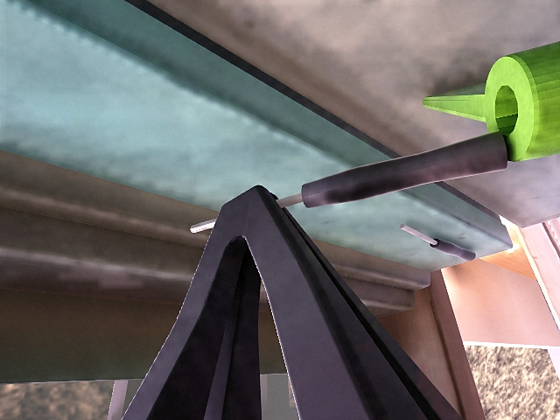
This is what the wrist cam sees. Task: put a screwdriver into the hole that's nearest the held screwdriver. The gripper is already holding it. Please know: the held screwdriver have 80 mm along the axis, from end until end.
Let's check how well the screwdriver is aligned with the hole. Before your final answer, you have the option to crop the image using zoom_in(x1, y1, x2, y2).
zoom_in(300, 30, 560, 290)
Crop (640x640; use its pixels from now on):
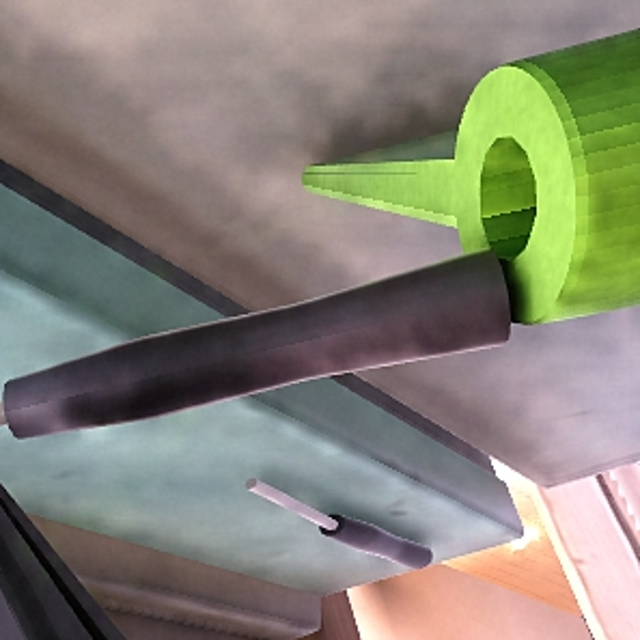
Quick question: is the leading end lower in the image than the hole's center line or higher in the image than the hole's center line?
Lower
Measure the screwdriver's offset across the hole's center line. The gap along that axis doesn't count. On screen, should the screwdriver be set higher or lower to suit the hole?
higher
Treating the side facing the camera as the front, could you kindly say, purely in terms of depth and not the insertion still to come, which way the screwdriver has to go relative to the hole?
Toward the front
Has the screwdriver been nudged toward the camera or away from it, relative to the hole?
Away from it
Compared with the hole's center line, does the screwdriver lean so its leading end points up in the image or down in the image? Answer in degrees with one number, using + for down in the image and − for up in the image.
-1
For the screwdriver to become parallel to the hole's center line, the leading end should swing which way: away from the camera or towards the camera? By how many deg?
Away, 10°
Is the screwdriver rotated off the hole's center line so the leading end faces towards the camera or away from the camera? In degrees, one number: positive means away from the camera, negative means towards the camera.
-10
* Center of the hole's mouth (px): (505, 200)
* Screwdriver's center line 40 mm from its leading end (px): (5, 396)
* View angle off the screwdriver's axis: 79°
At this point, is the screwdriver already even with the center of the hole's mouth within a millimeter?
Yes
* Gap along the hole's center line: 0.7 mm
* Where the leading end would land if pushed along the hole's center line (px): (506, 293)
